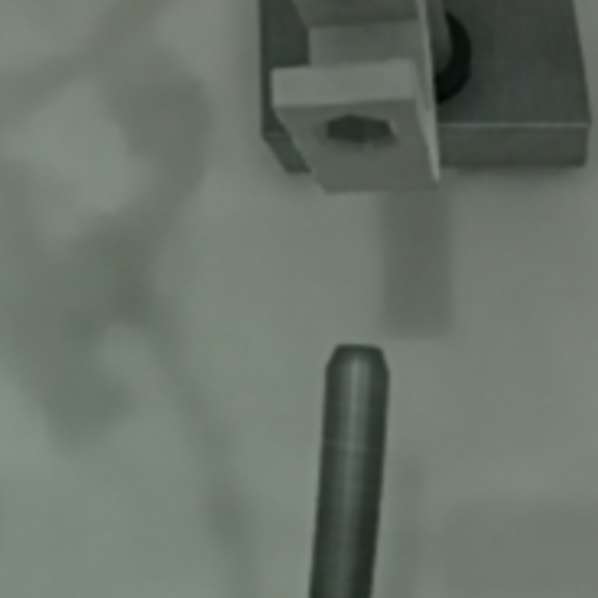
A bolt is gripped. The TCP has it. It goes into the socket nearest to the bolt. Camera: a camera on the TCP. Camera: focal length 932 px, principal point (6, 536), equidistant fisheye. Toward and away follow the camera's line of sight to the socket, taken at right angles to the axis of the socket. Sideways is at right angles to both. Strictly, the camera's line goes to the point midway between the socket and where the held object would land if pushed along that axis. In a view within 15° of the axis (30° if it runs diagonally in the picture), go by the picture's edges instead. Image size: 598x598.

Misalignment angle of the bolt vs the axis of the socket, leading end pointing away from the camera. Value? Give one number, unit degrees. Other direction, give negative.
-8

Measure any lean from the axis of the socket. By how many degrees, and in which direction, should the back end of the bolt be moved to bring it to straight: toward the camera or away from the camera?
8°, toward the camera

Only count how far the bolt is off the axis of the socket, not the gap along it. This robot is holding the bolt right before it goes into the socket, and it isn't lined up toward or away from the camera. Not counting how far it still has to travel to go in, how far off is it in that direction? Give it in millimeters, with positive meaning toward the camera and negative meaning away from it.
+5.5 mm

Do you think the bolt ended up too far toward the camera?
Yes

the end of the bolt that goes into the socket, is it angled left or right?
right

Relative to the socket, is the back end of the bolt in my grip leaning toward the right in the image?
No
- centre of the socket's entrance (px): (356, 134)
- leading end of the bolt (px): (358, 345)
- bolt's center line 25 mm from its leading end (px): (344, 553)
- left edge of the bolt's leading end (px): (330, 343)
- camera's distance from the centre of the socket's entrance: 12.8 cm
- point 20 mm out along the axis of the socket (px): (359, 278)
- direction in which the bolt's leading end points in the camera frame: [0.04, -0.99, -0.16]
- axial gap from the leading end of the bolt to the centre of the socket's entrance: 0.0299 m
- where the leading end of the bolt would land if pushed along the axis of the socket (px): (355, 117)
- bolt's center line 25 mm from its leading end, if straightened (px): (349, 556)
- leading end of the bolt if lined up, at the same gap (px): (358, 354)
